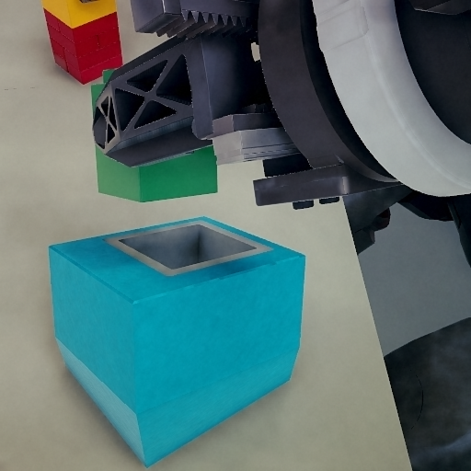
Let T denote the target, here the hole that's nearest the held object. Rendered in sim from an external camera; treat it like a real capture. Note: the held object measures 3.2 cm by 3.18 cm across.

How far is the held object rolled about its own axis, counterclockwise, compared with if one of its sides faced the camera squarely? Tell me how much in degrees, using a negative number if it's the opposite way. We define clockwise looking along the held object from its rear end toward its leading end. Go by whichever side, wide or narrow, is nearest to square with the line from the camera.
31
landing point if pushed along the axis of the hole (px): (158, 242)
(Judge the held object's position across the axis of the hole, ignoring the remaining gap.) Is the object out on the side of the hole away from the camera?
Yes
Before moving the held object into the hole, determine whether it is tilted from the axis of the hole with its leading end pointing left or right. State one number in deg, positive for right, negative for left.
2
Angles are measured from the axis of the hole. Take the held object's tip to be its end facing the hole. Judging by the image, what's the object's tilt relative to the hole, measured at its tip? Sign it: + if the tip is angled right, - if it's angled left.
2°
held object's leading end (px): (157, 192)
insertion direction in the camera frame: [-0.03, 0.95, 0.30]
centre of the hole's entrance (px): (187, 244)
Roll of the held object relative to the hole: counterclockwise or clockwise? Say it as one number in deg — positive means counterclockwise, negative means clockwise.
0
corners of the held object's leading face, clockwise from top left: (97, 192), (170, 184), (218, 192), (140, 203)
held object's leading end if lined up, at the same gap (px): (187, 194)
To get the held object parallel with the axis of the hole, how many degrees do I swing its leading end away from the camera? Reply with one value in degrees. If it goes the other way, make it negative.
5
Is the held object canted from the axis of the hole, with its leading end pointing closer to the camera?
yes
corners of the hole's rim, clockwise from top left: (117, 240), (198, 224), (258, 248), (172, 269)
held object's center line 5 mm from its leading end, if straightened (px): (157, 179)
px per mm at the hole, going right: 2.7
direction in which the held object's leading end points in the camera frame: [0.01, 0.98, 0.22]
